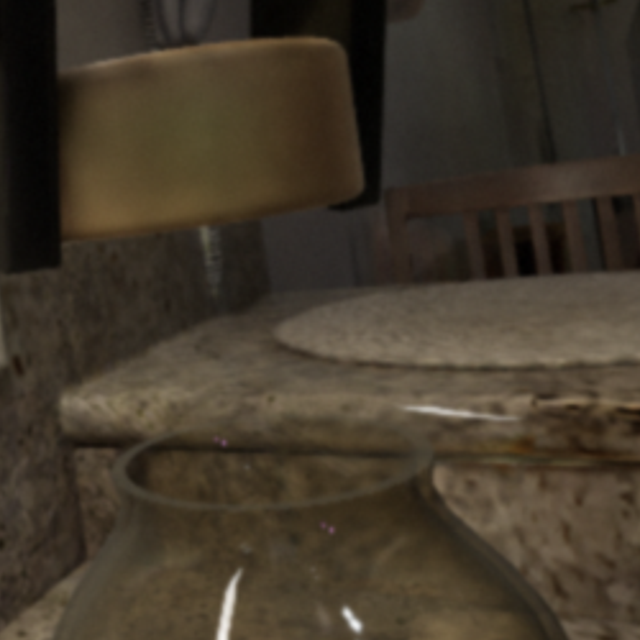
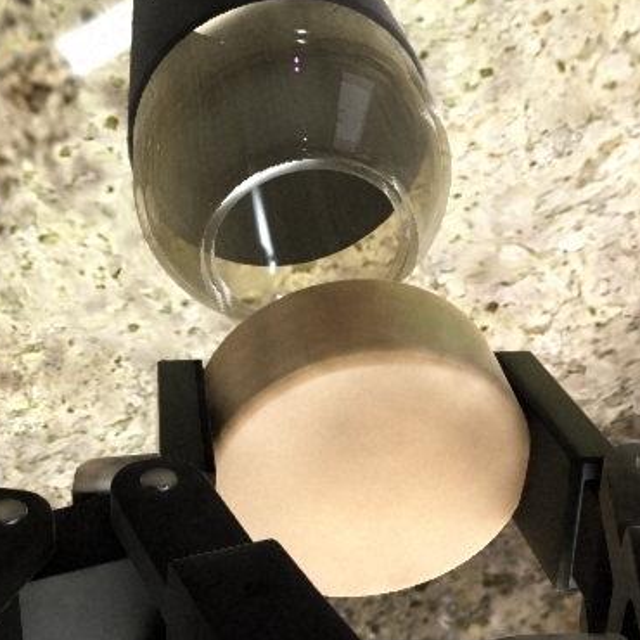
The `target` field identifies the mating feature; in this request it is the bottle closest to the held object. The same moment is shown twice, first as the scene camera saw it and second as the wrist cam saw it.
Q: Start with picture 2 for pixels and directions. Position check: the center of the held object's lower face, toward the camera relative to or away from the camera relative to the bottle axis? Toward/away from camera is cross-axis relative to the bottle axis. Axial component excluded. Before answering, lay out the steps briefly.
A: Picture 2: leading end at (343, 400), bottle at (309, 257)
Picture 1: leading end at (178, 220), bottle at (265, 454)
Let g be the gap along the axis, d the offset away from picture 2's camera, and s the offset to the right in picture 2
s ≈ -0.2 mm
In picture 2 it looks 24.5 mm out along the axis: 0.54 g + 0.84 d = 24.5
In picture 1 it looks 32.0 mm out along the axis: 0.96 g + 0.16 d - 0.23 s = 32.0
Solving: g = 31.8 mm, d = 8.7 mm
So: Away
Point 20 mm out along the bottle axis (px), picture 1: (242, 303)
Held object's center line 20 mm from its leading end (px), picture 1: (159, 80)
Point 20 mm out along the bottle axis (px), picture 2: (324, 319)
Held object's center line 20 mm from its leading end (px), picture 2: (366, 483)
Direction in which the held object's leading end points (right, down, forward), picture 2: [-0.05, -0.55, 0.84]
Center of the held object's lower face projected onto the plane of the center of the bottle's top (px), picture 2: (317, 294)
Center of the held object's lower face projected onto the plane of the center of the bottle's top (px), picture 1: (212, 446)
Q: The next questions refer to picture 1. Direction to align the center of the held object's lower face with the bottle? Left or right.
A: Right
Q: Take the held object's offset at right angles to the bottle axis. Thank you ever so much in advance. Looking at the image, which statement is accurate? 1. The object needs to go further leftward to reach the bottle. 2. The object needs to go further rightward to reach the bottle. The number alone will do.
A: 2
